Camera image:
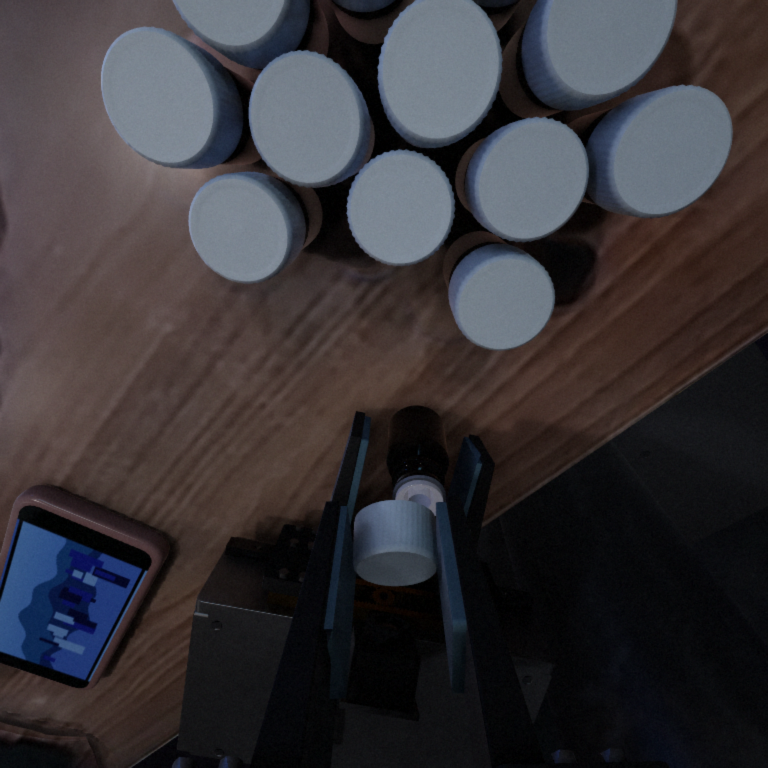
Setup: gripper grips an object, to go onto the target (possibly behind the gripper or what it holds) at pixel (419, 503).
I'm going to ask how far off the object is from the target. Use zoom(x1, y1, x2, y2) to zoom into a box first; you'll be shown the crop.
zoom(350, 440, 510, 600)
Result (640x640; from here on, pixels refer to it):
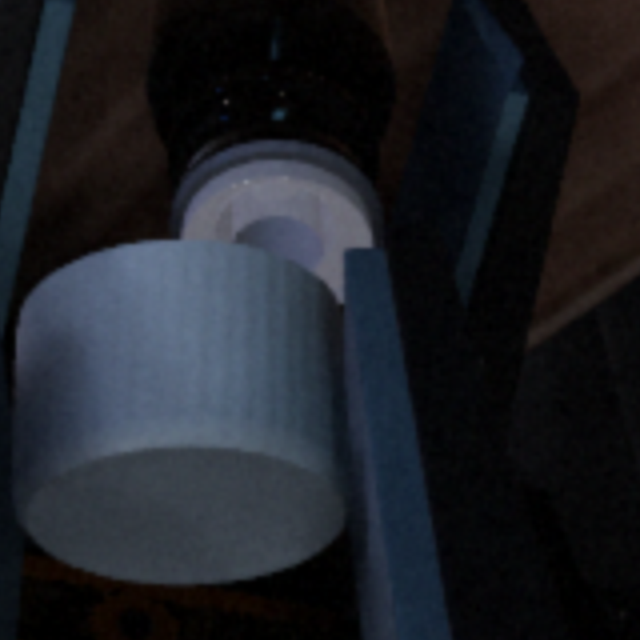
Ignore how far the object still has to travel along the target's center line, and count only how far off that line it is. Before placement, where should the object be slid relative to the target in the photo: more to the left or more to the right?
It should be slid more to the right.
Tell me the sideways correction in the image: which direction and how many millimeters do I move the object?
Right, 8 mm
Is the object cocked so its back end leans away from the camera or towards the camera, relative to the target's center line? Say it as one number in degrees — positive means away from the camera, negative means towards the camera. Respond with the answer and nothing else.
16
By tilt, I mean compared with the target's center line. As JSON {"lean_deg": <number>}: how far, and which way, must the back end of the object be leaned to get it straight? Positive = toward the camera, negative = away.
{"lean_deg": 16}
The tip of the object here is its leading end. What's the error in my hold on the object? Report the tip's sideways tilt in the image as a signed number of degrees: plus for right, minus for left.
-2°
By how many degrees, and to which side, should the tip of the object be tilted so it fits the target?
2° to the right
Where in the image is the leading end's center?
[180, 327]
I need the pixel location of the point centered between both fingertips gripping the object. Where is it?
[180, 387]
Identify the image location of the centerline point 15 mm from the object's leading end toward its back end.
[185, 506]
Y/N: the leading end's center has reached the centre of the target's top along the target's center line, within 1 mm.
no
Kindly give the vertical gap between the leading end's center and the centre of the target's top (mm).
9 mm
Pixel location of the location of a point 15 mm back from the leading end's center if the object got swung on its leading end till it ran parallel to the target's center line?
[176, 476]
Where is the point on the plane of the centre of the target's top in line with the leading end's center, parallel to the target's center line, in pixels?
[182, 250]
